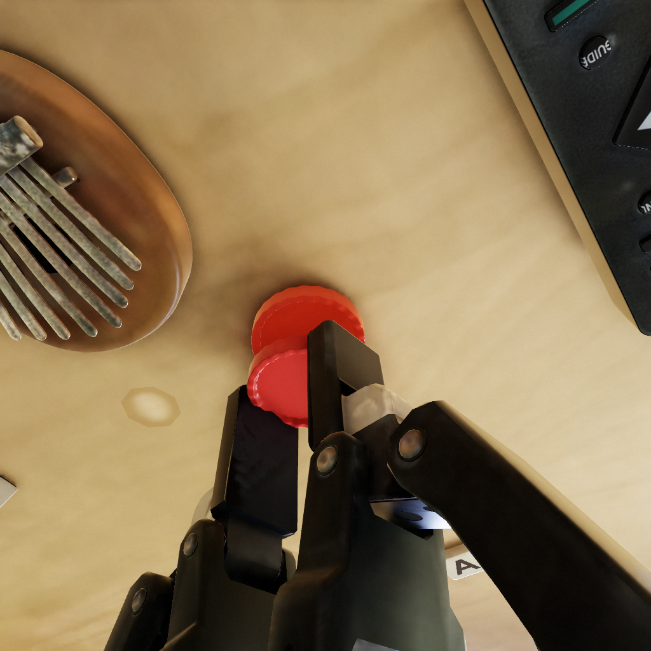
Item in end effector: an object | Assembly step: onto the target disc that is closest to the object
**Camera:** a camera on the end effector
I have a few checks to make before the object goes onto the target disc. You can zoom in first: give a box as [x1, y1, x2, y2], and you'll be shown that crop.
[230, 240, 470, 480]
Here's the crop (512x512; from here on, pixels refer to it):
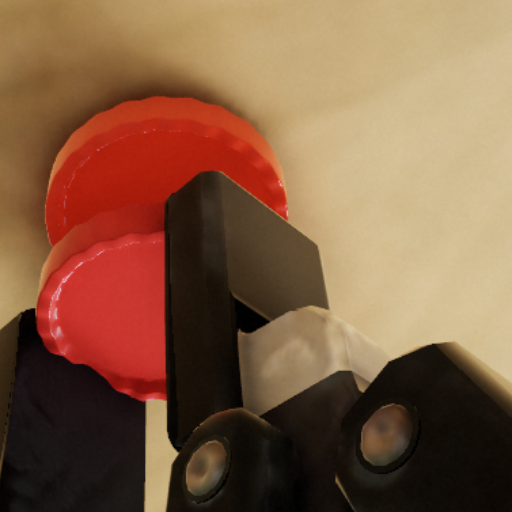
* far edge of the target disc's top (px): [165, 314]
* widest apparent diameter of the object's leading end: 242 px
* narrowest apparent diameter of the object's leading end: 168 px
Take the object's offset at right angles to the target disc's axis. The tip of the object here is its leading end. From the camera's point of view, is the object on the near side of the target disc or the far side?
The far side.
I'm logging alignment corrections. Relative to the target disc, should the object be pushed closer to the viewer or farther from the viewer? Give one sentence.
It should be pushed closer to the viewer.
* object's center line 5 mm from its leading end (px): [161, 318]
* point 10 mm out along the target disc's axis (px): [166, 272]
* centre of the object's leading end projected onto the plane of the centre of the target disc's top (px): [162, 270]
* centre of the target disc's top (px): [167, 223]
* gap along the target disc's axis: 4.1 mm
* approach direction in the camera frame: [-0.02, -0.58, 0.82]
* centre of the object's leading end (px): [161, 290]
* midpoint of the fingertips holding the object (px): [153, 283]
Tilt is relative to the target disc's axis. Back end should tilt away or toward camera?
toward
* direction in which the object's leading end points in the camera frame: [-0.01, -0.65, 0.76]
